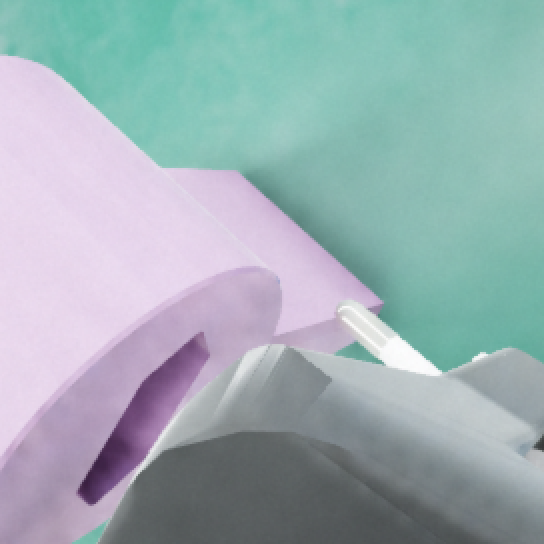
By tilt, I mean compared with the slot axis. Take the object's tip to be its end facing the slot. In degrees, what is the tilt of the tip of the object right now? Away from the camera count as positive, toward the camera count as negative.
+7.0°
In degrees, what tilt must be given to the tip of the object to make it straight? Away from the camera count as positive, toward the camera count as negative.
-7.0°
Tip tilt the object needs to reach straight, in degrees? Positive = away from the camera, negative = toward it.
-7.0°
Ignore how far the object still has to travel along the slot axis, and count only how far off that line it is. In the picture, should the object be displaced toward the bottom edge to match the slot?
Yes
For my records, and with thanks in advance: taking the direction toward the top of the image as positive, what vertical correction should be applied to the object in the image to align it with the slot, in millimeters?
-22.9 mm
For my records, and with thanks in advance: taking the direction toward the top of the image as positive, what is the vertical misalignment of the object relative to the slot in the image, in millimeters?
+22.9 mm
